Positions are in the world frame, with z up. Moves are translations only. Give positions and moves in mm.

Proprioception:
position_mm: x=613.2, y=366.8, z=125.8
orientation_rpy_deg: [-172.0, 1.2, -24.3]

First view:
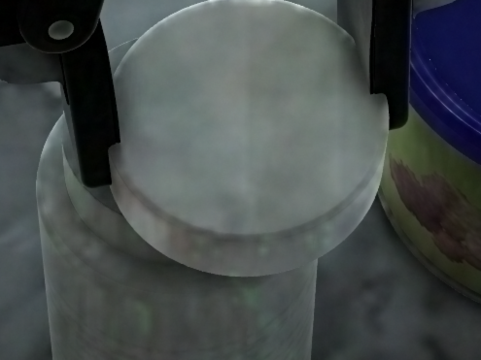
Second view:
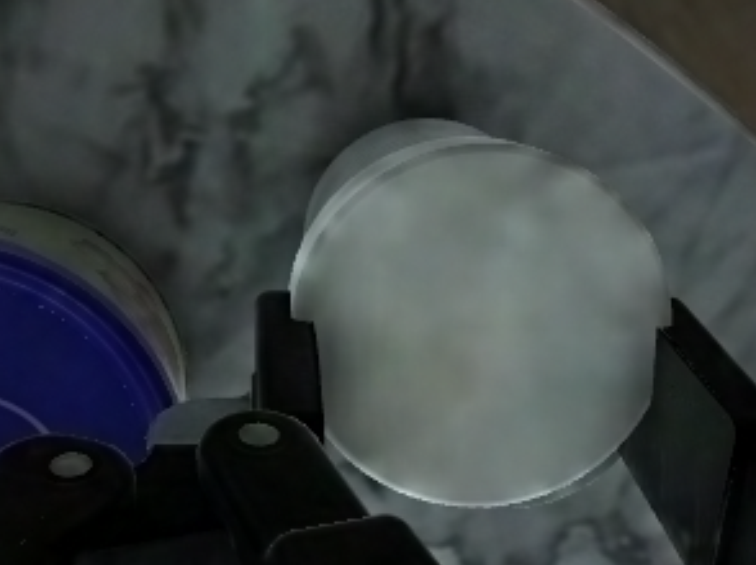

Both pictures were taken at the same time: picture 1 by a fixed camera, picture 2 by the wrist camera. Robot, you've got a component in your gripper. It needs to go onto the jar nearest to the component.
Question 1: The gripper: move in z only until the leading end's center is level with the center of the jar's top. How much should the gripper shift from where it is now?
x=0.0, y=0.0, z=-6.6
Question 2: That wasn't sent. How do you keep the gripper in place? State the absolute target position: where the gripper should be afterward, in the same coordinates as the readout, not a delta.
x=613.2, y=366.8, z=125.8
